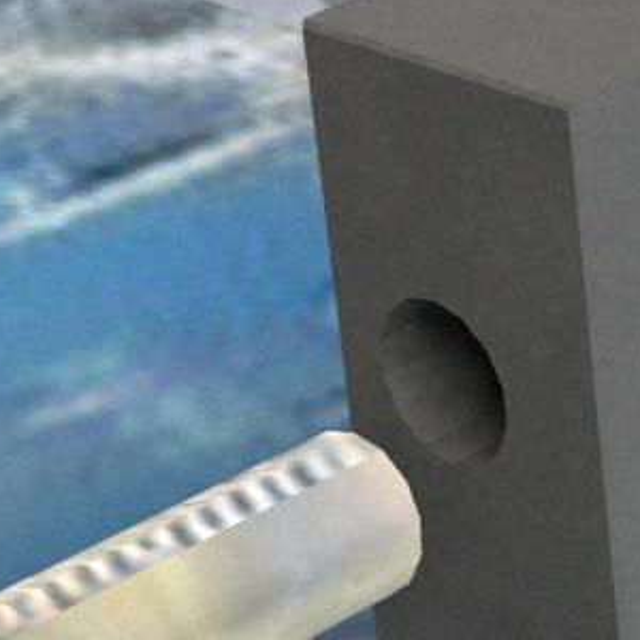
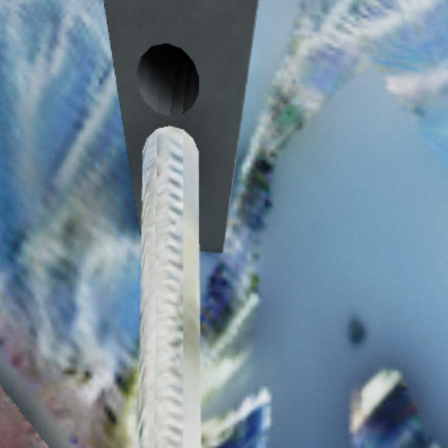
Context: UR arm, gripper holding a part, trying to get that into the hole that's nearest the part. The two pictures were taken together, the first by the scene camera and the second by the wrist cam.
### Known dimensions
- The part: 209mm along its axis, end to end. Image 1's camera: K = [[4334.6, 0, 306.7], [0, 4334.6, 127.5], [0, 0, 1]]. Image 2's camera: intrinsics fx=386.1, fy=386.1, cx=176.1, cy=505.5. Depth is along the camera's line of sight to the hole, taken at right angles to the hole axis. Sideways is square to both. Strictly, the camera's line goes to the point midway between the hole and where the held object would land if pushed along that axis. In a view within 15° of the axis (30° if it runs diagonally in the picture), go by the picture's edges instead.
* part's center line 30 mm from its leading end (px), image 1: [160, 615]
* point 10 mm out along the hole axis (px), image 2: [164, 114]
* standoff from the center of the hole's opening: 15.3 mm
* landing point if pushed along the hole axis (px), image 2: [176, 111]
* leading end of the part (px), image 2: [170, 157]
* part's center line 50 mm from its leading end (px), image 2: [169, 299]
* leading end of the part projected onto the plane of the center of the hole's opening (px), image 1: [464, 455]
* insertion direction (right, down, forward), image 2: [0.11, -0.99, 0.04]
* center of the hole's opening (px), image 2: [168, 82]
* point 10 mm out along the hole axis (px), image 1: [373, 419]

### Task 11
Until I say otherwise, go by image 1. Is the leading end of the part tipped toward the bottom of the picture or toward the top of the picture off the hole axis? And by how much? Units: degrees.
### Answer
down, 1 degree

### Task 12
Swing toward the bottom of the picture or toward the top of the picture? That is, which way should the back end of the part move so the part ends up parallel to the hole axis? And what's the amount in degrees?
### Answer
down, 1 degree

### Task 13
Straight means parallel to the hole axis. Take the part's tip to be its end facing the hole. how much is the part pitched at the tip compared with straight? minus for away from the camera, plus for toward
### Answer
-9°

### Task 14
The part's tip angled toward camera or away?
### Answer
away
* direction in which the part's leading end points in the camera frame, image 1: [0.66, -0.27, 0.70]
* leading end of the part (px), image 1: [359, 513]
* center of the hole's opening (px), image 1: [442, 383]

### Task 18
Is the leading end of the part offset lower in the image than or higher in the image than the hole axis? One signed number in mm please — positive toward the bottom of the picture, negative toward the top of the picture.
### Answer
7.9

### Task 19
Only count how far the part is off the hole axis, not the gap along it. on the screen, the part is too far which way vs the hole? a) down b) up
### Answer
a

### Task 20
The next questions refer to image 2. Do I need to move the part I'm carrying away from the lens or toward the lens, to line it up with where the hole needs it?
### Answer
I need to move it toward the lens.

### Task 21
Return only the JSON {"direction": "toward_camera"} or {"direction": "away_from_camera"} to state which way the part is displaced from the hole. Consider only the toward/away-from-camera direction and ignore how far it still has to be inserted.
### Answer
{"direction": "away_from_camera"}
